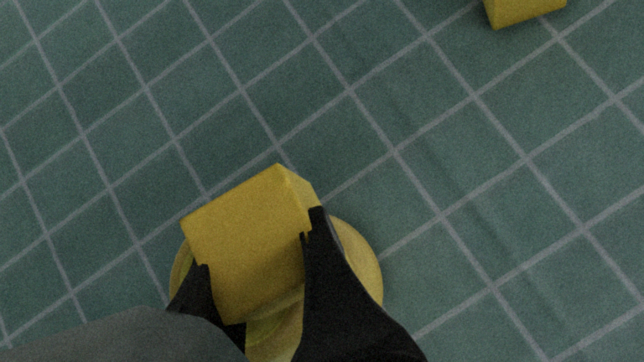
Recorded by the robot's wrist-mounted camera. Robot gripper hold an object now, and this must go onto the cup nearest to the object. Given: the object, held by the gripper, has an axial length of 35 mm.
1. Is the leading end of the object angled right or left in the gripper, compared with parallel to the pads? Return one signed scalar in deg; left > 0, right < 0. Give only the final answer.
0.0
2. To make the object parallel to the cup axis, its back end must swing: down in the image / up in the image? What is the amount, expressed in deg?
up, 1.7 degrees
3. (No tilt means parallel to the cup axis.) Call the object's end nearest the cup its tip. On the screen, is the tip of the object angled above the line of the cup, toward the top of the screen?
Yes
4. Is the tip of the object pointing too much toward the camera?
No
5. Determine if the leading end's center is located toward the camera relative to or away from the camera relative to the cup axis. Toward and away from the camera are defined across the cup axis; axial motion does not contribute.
toward
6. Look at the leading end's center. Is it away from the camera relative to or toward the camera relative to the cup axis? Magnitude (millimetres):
toward, 19 mm
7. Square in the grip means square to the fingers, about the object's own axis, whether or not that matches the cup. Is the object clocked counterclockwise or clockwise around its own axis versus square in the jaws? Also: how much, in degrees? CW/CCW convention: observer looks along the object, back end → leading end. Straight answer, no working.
counterclockwise, 11.0 degrees
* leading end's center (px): [288, 249]
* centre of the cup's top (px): [236, 283]
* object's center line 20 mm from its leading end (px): [268, 246]
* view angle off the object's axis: 17.9 degrees
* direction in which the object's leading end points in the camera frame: [0.25, 0.17, 0.95]
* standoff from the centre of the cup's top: 4 mm
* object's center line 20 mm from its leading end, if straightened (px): [266, 243]
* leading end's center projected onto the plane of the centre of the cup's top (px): [291, 250]
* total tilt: 2.6 degrees
